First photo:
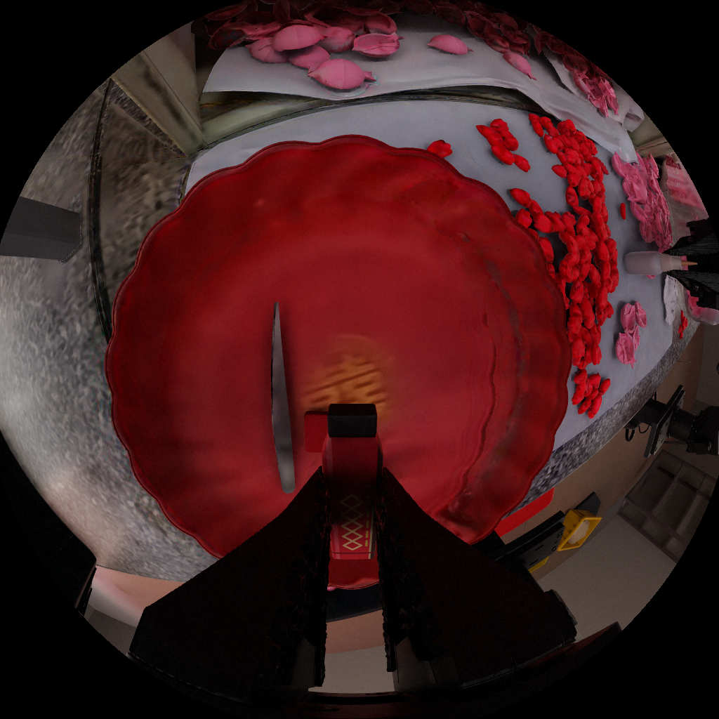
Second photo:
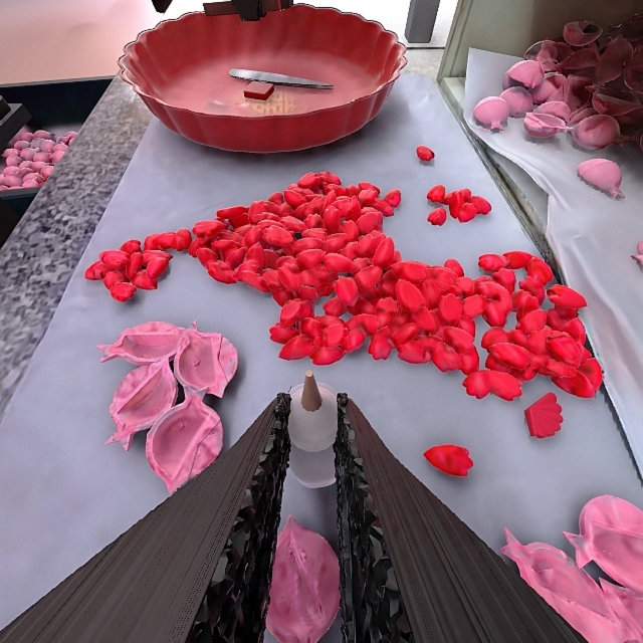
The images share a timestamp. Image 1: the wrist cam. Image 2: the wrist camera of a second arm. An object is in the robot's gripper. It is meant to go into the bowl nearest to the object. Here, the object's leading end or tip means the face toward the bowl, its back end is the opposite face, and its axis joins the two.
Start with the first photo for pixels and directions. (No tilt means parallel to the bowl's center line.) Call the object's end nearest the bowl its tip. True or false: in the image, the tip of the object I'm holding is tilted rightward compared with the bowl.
True
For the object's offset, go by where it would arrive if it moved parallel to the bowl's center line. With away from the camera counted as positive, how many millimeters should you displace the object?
-12 mm
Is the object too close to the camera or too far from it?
Too far
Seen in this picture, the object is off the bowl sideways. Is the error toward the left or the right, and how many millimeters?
Toward the left, 5 mm
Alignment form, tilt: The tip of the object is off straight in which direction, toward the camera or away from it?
The tip is off straight by 6° toward the camera.
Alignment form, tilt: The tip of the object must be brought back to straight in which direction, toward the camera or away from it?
The tip must be brought back 6° away from the camera.
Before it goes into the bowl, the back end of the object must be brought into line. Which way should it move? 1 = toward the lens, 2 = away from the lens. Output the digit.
1
